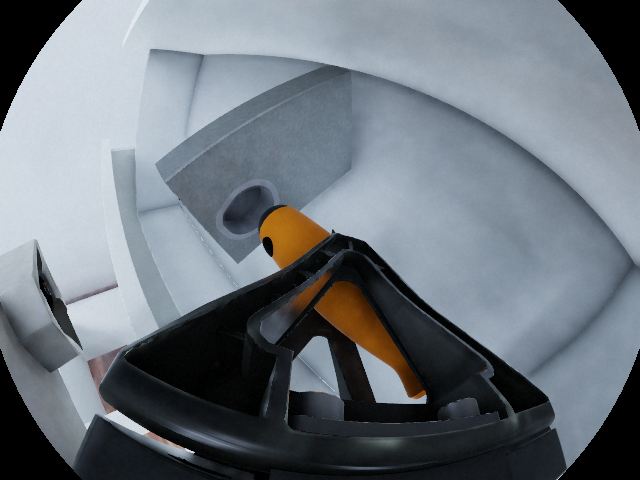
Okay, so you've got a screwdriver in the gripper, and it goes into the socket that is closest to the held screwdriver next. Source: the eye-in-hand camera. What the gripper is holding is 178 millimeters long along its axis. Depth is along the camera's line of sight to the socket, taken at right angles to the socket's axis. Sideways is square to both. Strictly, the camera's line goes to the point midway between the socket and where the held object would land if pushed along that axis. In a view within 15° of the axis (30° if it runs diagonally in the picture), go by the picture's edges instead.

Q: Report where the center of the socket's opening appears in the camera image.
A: (250, 211)

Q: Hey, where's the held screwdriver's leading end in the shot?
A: (273, 220)

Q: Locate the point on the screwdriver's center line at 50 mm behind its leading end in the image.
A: (345, 291)

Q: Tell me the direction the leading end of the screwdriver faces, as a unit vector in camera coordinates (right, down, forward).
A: [-0.64, -0.57, 0.51]

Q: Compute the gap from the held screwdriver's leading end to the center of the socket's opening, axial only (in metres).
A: 0.012 m

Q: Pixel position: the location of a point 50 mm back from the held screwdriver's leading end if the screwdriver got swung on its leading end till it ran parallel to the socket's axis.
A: (351, 290)

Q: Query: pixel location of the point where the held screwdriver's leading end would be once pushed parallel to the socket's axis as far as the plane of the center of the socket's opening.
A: (259, 207)

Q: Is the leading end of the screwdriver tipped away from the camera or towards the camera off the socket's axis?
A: Away

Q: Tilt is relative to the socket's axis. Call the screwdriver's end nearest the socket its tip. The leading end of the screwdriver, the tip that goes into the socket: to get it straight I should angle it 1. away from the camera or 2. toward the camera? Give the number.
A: 2

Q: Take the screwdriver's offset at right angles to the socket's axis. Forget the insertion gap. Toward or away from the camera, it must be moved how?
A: Toward the camera
